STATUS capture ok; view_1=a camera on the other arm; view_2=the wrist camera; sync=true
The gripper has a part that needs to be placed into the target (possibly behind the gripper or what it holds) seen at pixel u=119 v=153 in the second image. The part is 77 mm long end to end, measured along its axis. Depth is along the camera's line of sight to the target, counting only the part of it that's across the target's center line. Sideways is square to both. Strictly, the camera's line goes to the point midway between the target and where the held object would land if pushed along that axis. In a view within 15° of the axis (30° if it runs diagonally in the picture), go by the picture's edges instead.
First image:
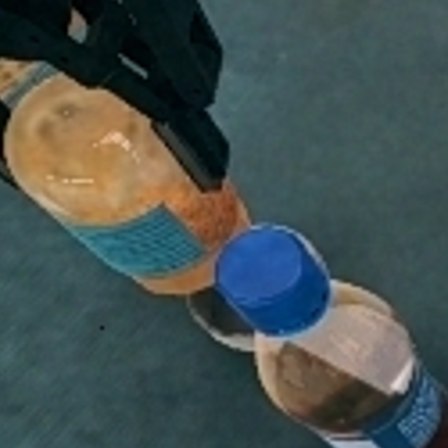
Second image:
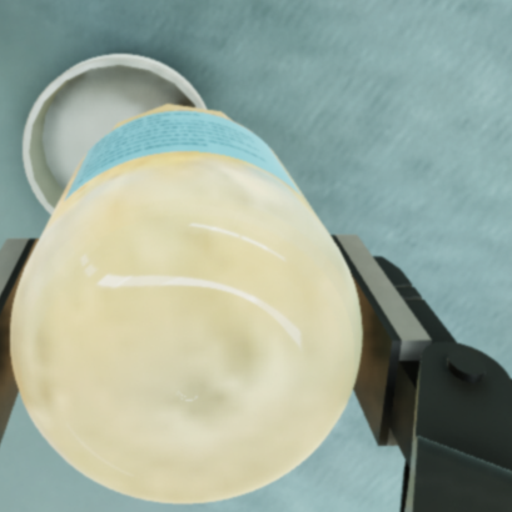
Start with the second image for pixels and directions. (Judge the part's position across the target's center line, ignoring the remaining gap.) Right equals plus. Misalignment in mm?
21.7 mm
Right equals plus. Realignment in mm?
-21.7 mm
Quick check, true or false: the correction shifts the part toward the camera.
True
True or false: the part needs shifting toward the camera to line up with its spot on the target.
True
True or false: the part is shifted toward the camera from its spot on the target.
False
